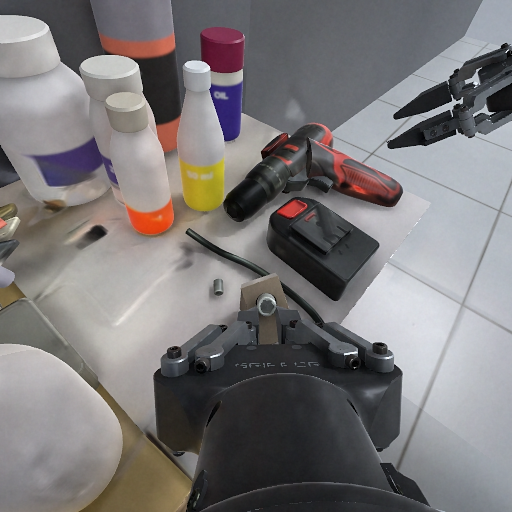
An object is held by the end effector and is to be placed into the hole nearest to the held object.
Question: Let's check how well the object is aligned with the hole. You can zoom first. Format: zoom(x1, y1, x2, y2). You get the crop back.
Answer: zoom(200, 260, 300, 360)
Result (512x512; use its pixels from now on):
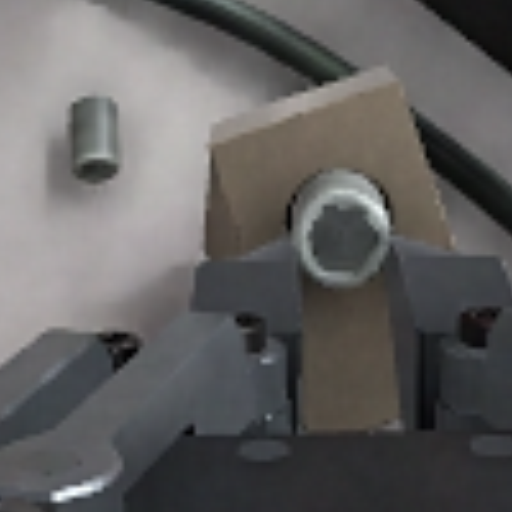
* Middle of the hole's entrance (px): (340, 224)
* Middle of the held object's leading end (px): (338, 214)
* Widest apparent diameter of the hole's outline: 112 px
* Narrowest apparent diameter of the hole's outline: 111 px
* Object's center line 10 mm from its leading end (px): (340, 228)
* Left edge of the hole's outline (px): (284, 224)
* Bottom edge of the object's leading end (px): (338, 260)
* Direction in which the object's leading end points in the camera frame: [0.01, -0.06, 1.00]
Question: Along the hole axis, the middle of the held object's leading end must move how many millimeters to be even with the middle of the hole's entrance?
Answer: Unclear when looking along the axis: probably 0 to 18 mm. A side view would help.
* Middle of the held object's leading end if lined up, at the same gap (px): (340, 225)
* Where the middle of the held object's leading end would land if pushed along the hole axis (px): (338, 213)
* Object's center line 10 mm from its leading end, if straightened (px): (341, 226)
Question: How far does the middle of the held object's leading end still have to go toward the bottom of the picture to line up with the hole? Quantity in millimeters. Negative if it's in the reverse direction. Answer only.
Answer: 2
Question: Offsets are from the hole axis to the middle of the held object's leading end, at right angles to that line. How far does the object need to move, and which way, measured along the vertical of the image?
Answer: 2 mm toward the bottom
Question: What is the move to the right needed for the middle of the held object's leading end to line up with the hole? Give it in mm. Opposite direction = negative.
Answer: 0
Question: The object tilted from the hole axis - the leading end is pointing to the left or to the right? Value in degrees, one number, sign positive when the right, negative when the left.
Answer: 1
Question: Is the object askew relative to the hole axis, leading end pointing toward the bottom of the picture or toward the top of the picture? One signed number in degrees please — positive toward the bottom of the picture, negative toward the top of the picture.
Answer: -2
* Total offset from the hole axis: 2 mm
